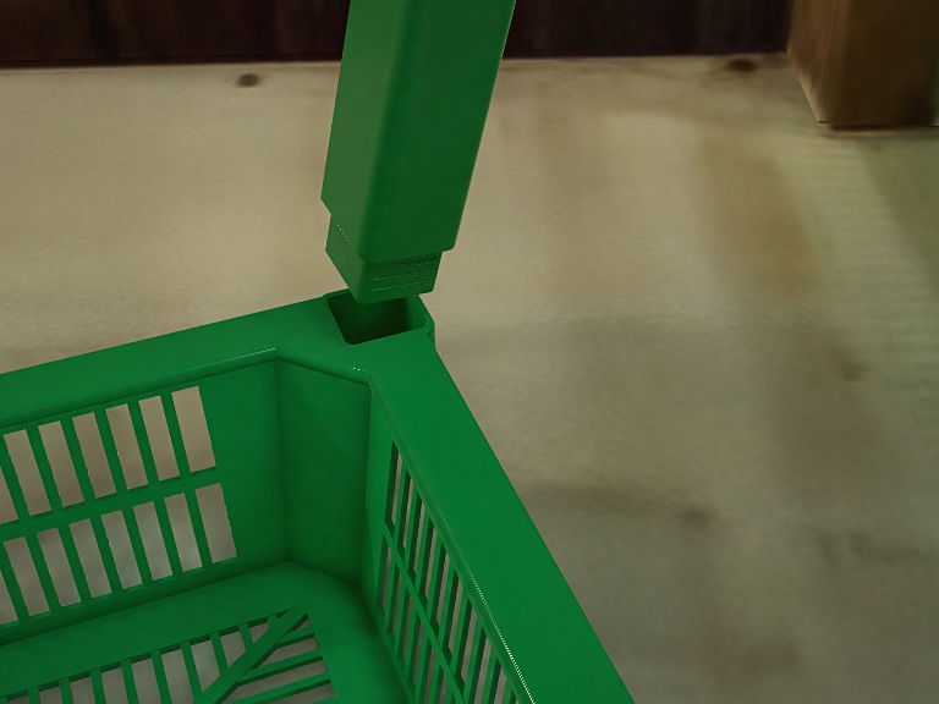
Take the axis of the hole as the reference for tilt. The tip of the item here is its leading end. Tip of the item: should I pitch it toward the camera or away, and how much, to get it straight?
Toward, 3.9°
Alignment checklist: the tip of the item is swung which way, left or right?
left
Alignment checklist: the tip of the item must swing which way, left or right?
right
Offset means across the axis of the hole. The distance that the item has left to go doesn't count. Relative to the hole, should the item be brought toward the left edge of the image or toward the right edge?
It should be brought toward the left edge.
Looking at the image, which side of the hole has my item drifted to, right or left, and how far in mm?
Right, 2 mm
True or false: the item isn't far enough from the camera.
True
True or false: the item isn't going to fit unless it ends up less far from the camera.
False
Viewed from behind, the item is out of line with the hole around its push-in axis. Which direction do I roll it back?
Clockwise
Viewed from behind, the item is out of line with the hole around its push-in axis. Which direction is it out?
Counterclockwise
